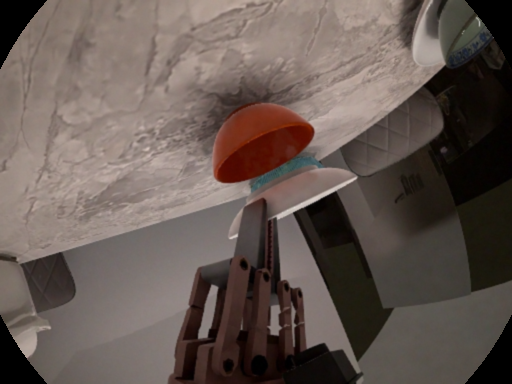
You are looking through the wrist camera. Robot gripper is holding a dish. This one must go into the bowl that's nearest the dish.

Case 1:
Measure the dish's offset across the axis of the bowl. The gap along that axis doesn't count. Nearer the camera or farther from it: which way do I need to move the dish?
Nearer the camera.
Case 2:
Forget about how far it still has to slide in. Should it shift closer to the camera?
Yes
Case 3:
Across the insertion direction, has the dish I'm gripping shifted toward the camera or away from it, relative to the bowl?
It has shifted away from the camera.
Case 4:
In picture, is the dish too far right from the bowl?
Yes
